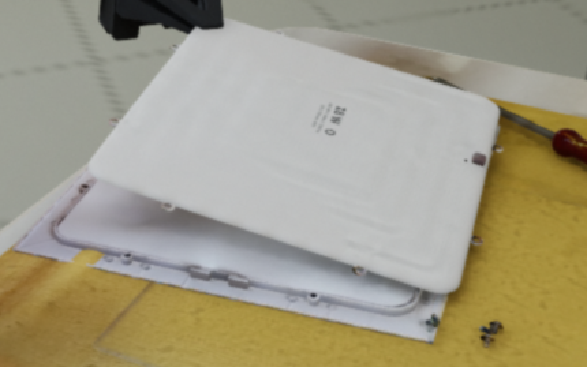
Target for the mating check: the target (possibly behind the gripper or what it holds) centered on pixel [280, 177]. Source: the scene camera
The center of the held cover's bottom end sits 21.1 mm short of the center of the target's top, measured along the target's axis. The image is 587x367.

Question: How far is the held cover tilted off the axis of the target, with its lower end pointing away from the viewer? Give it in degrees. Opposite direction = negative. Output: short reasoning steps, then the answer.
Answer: If it were straight, the held cover would be seen about 61° from end-on
It's seen about 57° from end-on
Its top leans 61 - 57 = 4° toward the viewer, so its lower end points away from the viewer
=> 4
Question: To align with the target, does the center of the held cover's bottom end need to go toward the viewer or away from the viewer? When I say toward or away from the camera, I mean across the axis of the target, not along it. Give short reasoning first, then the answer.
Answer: Lower end at (313, 137), target at (280, 177)
Gap along the axis ≈ 21.1 mm
Pushed straight on, it lands at (311, 169)
Its miss has a component of 8.9 px away from the viewer
Scale that way ≈ 0.91 px/mm
Offset = 8.9 / 0.91 = 9.8 mm
=> toward
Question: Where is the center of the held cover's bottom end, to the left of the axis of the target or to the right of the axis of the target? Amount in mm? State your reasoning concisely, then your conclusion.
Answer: Lower end at (313, 137), target at (280, 177)
Gap along the axis ≈ 21.1 mm
Pushed straight on, it lands at (311, 169)
Its miss has a component of 30.4 px to the right
Scale that way ≈ 1.77 px/mm
Offset = 30.4 / 1.77 = 17.2 mm
=> right, 17.2 mm
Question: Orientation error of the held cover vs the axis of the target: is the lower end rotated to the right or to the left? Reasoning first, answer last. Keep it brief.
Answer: Lower end at (313, 137)
10 mm back along its center line: (316, 122)
If it were straight, that would be at (313, 121)
The difference has a component of 2.9 px to the right
At about 1.82 px/mm, that's 2.9 / 1.82 = 1.6 mm
Its top leans asin(1.6 / 10) = 9° that way, so its lower end points to the left
=> left
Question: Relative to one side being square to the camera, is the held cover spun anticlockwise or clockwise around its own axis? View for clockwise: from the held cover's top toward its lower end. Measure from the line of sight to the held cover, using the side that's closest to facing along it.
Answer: clockwise
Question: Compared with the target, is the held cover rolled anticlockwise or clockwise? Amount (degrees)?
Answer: anticlockwise, 1°
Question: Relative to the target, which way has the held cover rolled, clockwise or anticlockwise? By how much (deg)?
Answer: anticlockwise, 1°
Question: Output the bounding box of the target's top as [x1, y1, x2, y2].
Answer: [31, 75, 489, 323]
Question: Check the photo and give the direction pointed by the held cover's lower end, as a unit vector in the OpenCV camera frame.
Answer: [-0.15, 0.73, 0.67]
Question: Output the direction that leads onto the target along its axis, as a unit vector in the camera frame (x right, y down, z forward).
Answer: [0.00, 0.80, 0.60]
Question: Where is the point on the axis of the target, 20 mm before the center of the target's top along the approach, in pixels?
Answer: (281, 146)
